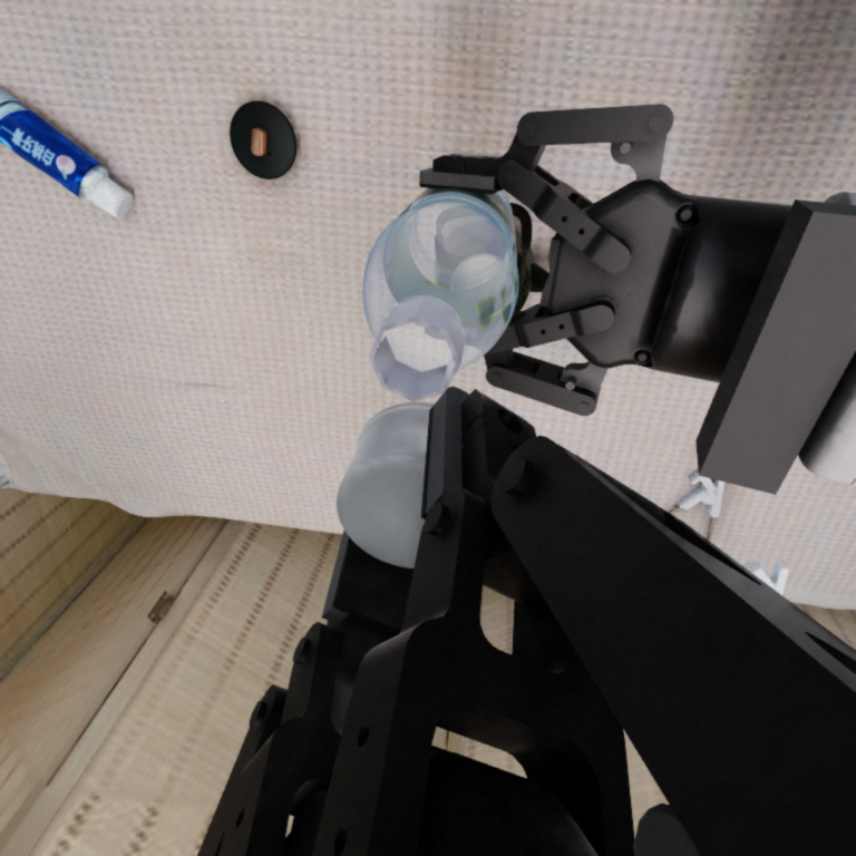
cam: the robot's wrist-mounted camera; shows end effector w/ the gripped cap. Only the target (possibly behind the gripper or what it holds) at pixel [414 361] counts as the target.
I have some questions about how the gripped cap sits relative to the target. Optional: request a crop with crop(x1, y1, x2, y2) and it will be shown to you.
crop(280, 270, 610, 600)
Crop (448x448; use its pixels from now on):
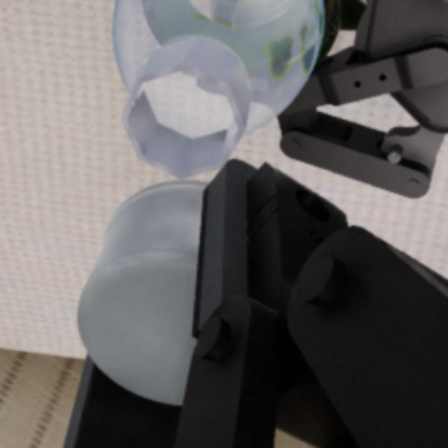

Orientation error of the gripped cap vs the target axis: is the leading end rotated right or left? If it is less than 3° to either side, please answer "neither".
neither

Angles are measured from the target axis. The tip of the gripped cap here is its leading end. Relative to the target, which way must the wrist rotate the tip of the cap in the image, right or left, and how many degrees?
Left, 2 degrees

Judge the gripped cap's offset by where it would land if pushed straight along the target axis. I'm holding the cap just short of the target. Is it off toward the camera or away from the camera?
It's off away from the camera.

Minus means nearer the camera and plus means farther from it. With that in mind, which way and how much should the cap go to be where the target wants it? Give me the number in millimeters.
-10.3 mm

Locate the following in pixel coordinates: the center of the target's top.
(182, 124)

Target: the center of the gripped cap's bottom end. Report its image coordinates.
(194, 259)

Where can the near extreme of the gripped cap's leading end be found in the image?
(218, 183)

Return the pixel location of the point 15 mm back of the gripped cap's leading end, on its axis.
(179, 311)

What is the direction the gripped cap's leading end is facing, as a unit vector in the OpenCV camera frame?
[0.16, -0.53, 0.83]

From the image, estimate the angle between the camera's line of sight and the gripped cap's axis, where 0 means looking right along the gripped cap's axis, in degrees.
37°

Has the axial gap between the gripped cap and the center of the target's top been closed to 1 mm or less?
No

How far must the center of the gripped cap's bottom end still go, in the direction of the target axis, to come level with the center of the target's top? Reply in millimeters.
31.5 mm

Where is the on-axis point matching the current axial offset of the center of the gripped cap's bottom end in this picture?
(155, 200)
